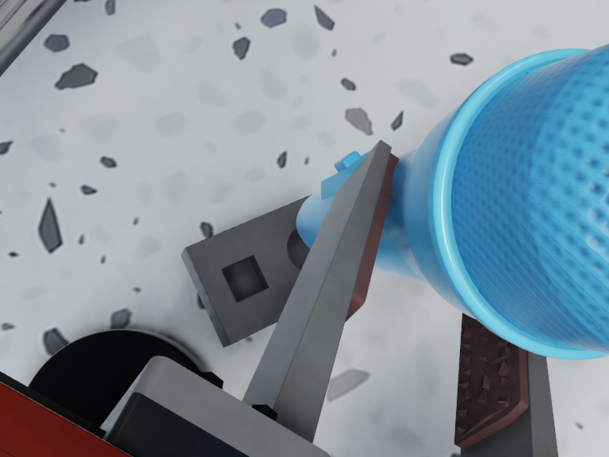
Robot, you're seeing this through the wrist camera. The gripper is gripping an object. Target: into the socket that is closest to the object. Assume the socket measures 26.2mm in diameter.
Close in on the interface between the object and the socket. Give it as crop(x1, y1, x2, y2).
crop(220, 160, 380, 320)
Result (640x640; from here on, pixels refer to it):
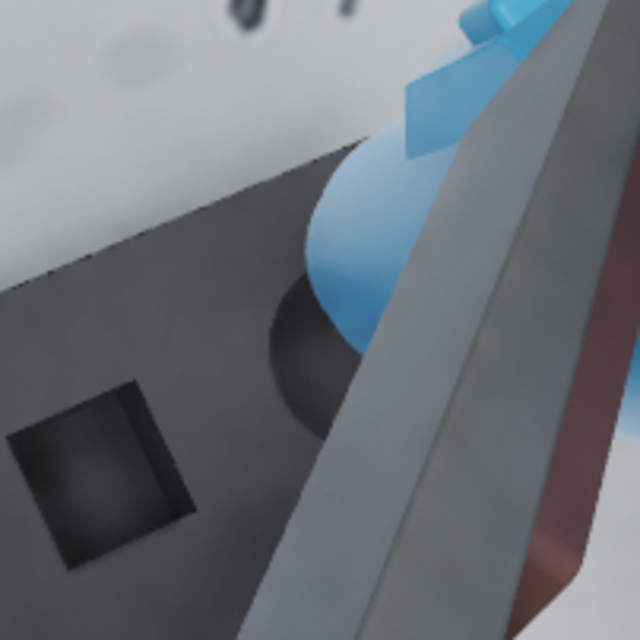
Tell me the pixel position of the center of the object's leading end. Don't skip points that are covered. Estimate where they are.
(399, 252)
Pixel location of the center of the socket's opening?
(364, 353)
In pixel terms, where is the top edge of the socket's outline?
(364, 256)
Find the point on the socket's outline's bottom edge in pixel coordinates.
(365, 452)
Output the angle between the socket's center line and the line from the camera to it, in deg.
22 deg
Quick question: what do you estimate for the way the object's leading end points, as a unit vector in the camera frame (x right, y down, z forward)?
[-0.19, 0.01, 0.98]
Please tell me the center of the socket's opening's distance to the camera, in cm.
34.5 cm
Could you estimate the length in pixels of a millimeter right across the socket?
7.3
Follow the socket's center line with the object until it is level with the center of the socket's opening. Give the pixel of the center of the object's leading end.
(302, 326)
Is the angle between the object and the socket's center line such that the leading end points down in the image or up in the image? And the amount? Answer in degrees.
up, 13 deg
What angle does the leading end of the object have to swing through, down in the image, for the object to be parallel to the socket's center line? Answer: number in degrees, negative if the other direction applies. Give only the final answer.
13
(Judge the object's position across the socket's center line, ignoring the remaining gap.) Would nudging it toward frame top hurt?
Yes
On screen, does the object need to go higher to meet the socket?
No
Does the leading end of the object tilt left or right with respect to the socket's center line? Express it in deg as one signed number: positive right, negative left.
6
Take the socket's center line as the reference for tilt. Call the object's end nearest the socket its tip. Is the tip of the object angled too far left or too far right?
Too far right
